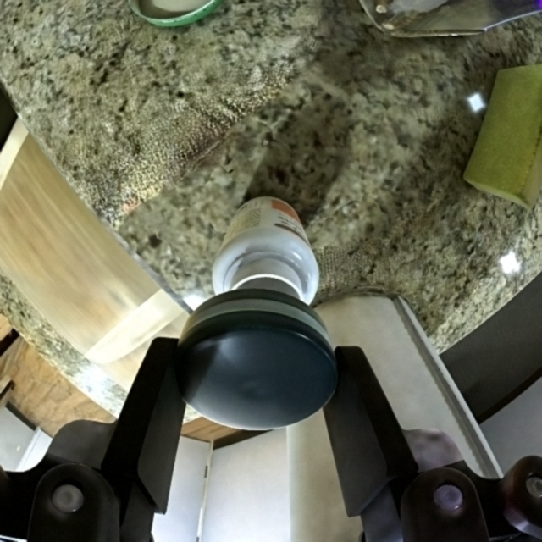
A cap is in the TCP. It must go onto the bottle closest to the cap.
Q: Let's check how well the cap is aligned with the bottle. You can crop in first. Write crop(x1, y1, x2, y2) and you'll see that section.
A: crop(120, 130, 370, 380)
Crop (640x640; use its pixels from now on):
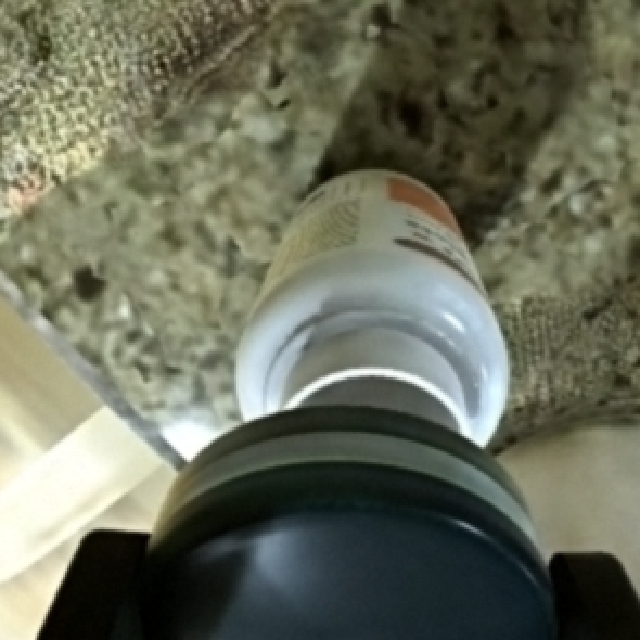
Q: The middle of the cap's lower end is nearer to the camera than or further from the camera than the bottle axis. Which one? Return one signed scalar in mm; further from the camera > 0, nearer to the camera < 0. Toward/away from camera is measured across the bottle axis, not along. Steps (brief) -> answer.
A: Leading end at [346, 566], bottle at [371, 459]
Gap along the axis ≈ 34.3 mm
Pushed straight on, it lands at [354, 404]
Its miss has a component of 54.6 px nearer to the camera
Scale that way ≈ 5.65 px/mm
Offset = 54.6 / 5.65 = 9.7 mm
Final answer: -9.7
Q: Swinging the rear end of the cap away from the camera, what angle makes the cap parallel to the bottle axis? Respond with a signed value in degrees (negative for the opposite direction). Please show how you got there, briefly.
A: If it were straight, the cap would be seen about 43° from end-on
It's seen about 43° from end-on
Its rear end leans 43 - 43 = 0°
Final answer: 0
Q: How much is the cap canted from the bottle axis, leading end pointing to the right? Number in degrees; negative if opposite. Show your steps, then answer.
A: Leading end at [346, 566]
10 mm back along its center line: [343, 637]
If it were straight, that would be at [343, 637]
The difference has a component of 0.2 px to the right
At about 10.62 px/mm, that's 0.2 / 10.62 = 0.0 mm
Its rear end leans asin(0.0 / 10) = 0° that way
Final answer: 0
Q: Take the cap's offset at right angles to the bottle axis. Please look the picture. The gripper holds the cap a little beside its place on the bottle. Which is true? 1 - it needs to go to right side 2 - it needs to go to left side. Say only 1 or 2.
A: 1
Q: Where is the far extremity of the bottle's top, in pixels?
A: [368, 538]
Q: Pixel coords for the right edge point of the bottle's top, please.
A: [474, 462]
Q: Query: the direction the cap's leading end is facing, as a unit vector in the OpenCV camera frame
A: [-0.02, -0.44, 0.90]
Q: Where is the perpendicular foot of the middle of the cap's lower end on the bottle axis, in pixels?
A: [370, 627]
